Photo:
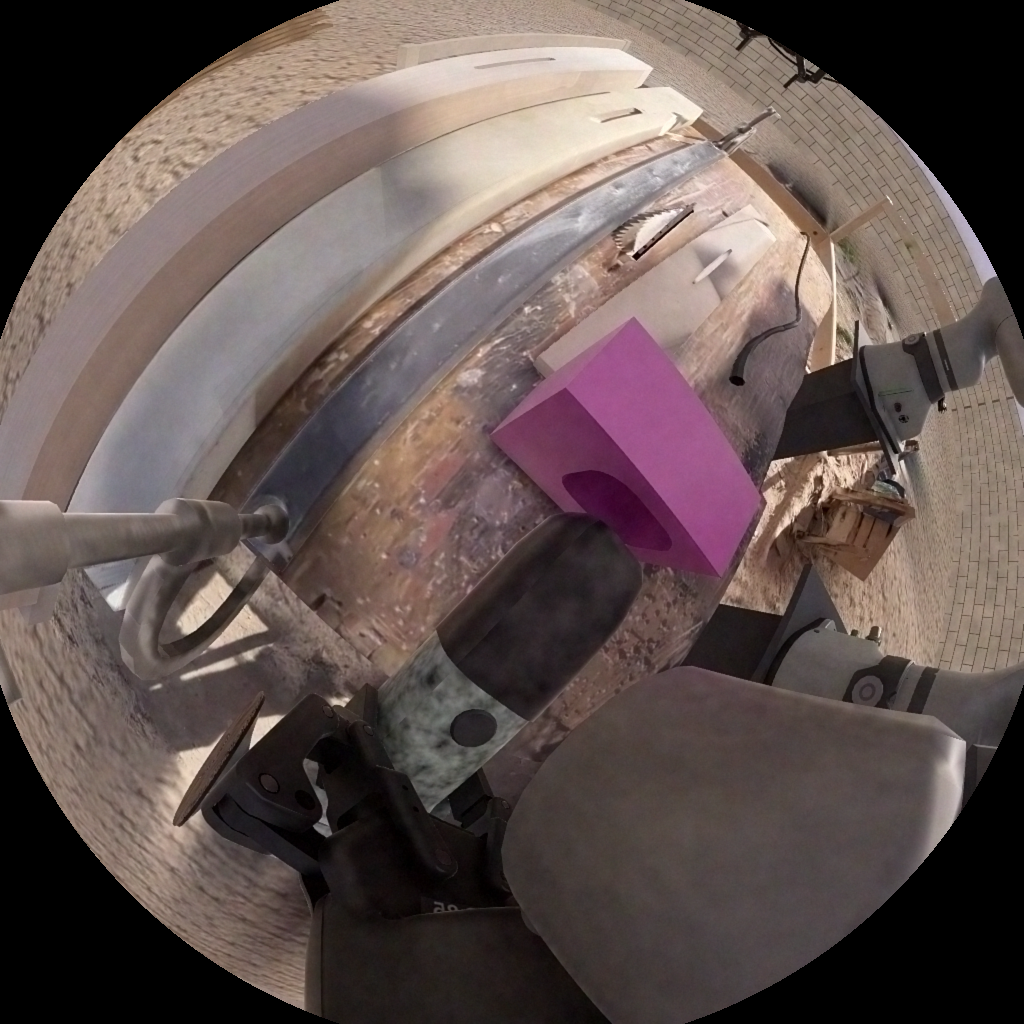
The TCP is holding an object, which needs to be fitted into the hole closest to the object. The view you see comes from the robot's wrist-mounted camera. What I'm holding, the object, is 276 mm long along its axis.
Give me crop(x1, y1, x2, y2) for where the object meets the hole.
crop(310, 410, 770, 870)
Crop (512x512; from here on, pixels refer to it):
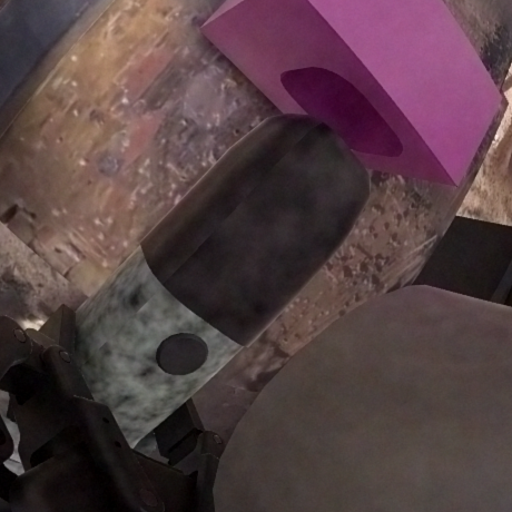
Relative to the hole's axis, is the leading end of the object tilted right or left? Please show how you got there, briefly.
Leading end at [325, 147]
50 mm back along its center line: [250, 232]
If it were straight, that would be at [256, 236]
The difference has a component of 7.4 px left
At about 2.34 px/mm, that's 7.4 / 2.34 = 3.2 mm
Its tail end leans asin(3.2 / 50) = 4° that way, so its leading end points right
Answer: right
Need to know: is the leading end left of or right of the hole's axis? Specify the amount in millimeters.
right, 4.0 mm
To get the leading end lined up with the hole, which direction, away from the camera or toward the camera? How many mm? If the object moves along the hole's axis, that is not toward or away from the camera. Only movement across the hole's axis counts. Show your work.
Leading end at [325, 147], hole at [339, 114]
Gap along the axis ≈ 20.1 mm
Pushed straight in, it lands at [350, 113]
Its miss has a component of 7.3 px toward the camera
Scale that way ≈ 0.8 px/mm
Offset = 7.3 / 0.8 = 9.1 mm
Answer: away, 9.1 mm
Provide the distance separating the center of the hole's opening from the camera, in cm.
20.2 cm
